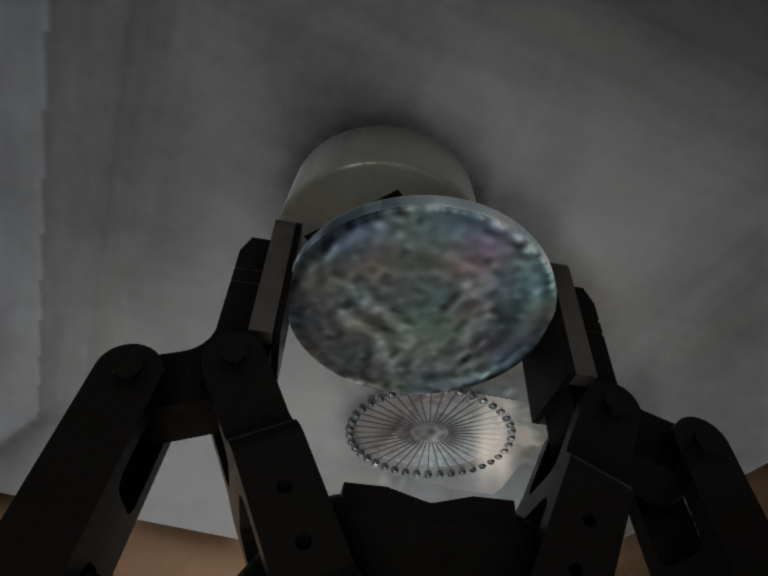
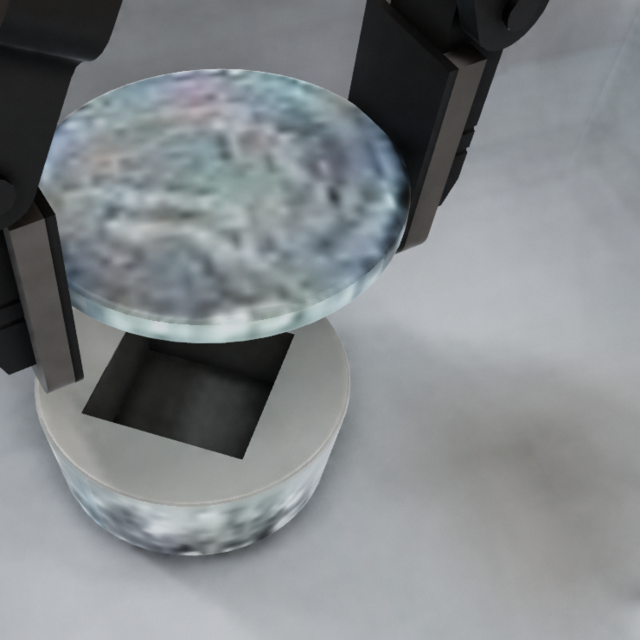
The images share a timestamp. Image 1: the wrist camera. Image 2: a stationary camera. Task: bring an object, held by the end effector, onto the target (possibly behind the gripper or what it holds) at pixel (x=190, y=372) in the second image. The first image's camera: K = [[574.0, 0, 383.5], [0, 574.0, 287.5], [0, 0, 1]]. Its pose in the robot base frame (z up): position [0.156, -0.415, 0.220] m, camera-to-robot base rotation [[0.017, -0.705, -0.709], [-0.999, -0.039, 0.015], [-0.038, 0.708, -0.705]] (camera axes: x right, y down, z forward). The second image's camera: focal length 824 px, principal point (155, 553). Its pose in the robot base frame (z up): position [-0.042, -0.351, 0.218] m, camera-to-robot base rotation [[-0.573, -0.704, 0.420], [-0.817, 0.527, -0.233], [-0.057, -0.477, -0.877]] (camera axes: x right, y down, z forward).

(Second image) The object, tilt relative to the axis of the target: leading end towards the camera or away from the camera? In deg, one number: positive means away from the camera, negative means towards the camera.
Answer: -1

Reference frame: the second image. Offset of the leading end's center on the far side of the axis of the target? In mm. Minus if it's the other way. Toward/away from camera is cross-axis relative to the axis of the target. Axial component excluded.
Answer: 12.9

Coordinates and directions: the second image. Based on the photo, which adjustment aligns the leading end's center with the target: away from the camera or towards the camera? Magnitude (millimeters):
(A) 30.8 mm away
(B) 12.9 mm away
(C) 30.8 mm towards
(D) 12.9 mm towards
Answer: D
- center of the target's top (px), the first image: (379, 251)
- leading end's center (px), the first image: (419, 302)
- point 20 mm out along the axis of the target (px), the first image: (376, 301)
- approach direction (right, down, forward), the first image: [0.04, -0.71, 0.70]
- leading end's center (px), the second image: (210, 205)
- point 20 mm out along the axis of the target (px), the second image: (188, 293)
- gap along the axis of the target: 27.2 mm
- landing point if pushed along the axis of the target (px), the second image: (210, 321)
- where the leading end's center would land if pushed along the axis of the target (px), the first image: (418, 231)

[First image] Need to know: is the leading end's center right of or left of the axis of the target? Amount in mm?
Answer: 10.9 mm right

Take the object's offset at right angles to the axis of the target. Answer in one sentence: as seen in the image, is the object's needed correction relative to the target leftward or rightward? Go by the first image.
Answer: Its needed correction is leftward.
